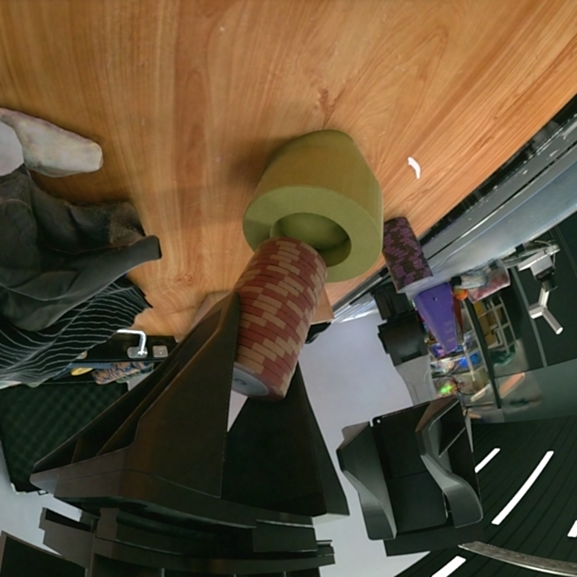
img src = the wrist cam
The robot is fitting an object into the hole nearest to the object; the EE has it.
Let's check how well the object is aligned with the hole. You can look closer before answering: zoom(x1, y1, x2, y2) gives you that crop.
zoom(150, 170, 420, 440)
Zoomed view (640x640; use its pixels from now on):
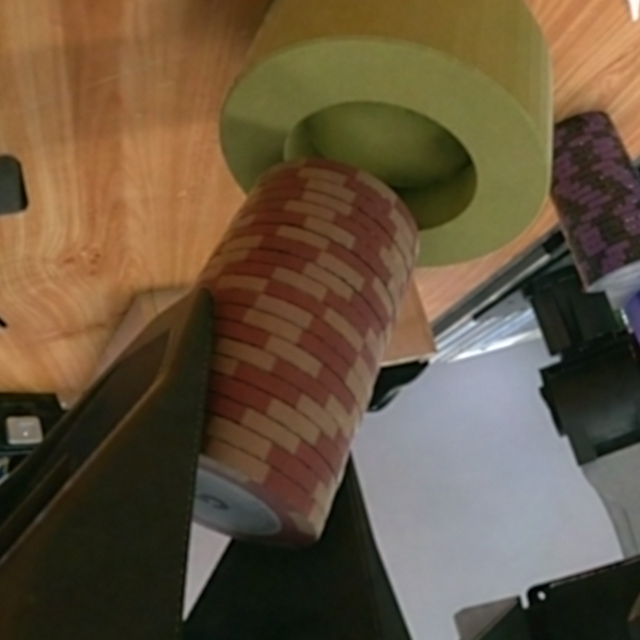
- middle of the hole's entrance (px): (379, 173)
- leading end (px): (332, 228)
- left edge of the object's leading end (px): (249, 198)
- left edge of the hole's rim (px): (284, 148)
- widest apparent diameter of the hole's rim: 196 px
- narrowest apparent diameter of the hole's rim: 127 px
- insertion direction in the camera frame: [0.23, -0.83, 0.50]
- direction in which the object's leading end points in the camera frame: [0.32, -0.73, 0.61]
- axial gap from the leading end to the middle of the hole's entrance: 7.0 mm
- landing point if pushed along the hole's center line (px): (339, 203)
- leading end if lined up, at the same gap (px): (372, 199)

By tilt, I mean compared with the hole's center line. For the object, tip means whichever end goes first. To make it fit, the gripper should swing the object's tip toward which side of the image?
Left

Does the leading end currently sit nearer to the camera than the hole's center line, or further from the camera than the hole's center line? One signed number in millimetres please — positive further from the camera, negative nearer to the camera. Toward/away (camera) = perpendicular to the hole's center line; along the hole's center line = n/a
13.9

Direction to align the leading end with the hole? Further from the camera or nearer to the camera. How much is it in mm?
nearer, 13.9 mm

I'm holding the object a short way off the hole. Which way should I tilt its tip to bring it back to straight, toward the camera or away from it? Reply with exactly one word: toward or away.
toward

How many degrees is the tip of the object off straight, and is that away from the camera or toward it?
8°, away from the camera
